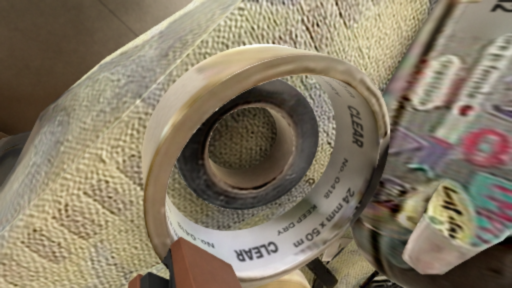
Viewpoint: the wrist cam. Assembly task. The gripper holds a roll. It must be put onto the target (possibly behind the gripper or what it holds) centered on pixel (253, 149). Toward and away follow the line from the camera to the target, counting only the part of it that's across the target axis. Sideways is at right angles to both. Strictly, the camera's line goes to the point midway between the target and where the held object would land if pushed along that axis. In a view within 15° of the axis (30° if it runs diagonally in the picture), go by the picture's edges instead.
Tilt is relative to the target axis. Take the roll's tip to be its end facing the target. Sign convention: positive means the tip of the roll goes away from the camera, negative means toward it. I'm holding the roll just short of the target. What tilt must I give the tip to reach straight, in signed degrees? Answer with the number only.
3.7

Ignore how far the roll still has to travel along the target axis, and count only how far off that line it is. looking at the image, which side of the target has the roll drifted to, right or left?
left

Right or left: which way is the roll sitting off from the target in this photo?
left
